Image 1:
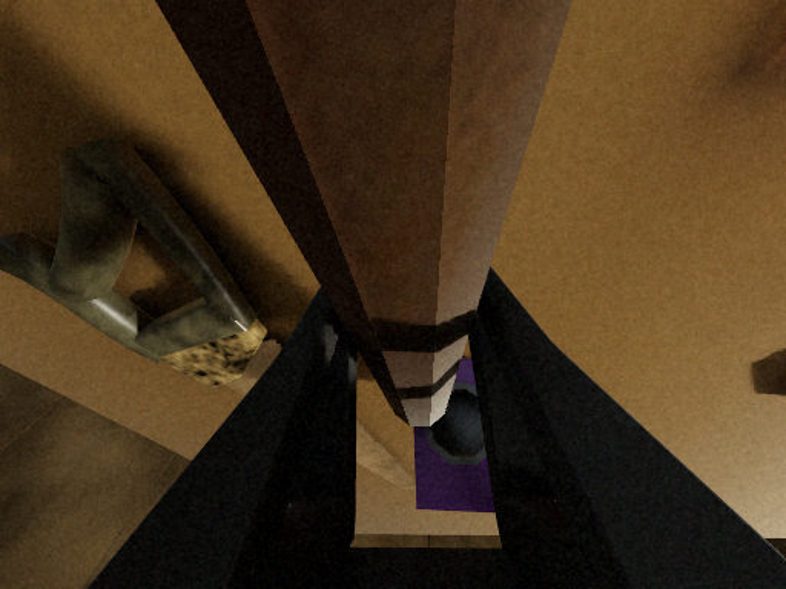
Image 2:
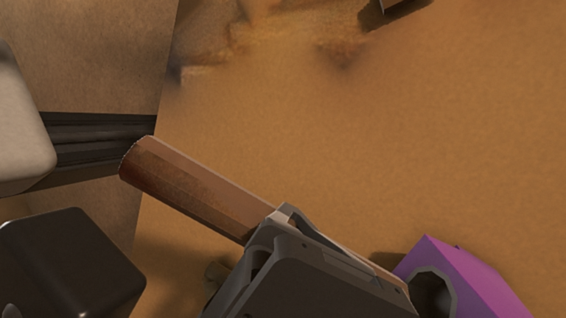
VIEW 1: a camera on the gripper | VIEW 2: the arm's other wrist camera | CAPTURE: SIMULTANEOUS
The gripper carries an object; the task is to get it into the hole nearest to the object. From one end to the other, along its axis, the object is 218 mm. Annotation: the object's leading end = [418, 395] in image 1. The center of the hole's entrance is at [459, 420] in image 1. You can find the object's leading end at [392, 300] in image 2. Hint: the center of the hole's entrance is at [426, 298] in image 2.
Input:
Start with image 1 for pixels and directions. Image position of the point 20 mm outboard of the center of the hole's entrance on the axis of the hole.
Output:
[461, 420]
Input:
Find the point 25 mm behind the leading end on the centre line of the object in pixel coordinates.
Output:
[417, 384]
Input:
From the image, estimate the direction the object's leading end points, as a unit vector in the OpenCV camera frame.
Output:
[0.11, 0.57, 0.82]
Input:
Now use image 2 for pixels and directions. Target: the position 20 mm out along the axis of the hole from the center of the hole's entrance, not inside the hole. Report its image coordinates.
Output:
[404, 289]
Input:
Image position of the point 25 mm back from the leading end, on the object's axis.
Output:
[366, 285]
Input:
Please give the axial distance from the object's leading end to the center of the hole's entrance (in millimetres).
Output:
4.8
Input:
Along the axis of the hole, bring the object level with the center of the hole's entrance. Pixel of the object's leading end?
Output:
[397, 302]
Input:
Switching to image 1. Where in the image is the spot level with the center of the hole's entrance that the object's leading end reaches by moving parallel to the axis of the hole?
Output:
[419, 396]
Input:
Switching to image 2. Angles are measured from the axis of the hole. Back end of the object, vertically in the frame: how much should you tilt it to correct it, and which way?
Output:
7°, down
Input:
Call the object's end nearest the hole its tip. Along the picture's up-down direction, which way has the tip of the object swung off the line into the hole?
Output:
Downward
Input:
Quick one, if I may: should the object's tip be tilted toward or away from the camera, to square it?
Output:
Away
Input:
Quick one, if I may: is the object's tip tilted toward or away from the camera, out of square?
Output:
Toward
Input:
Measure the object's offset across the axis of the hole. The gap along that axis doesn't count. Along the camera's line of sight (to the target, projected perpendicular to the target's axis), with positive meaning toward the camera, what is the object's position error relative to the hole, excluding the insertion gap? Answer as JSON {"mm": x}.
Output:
{"mm": -25.2}
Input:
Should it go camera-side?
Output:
Yes.
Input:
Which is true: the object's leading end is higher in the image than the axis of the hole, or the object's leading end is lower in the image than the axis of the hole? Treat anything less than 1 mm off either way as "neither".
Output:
Lower
